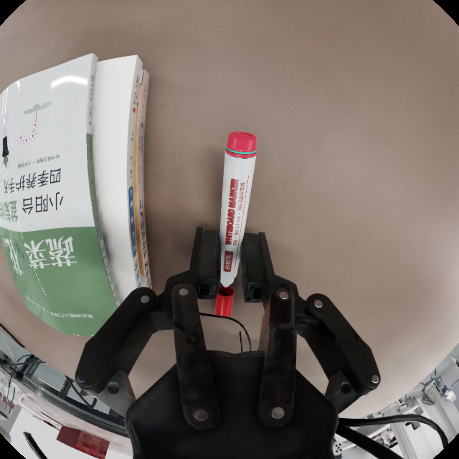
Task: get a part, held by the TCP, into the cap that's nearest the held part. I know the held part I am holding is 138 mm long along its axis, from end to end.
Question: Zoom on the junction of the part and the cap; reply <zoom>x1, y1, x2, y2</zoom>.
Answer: <zoom>180, 230, 280, 330</zoom>
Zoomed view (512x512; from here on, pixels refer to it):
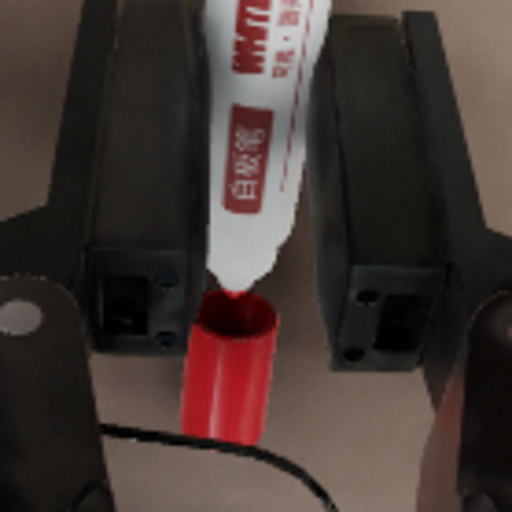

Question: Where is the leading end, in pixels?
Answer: (233, 294)

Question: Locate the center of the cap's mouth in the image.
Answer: (233, 314)

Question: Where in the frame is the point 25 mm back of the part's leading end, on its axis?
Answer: (243, 213)

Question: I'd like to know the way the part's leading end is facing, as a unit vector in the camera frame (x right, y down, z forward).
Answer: [-0.08, 0.74, 0.67]

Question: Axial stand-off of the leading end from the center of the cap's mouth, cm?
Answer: 0.50 cm

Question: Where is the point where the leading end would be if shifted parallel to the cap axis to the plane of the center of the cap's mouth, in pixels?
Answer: (231, 315)

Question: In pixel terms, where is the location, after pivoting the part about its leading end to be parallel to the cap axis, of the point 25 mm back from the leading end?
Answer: (246, 177)

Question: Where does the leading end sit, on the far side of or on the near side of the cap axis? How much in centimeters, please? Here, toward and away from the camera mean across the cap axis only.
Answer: 0.06 cm to the near side

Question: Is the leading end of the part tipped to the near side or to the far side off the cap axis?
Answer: far side

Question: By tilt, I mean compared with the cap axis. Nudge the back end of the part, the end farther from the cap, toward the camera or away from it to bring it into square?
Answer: Away from it
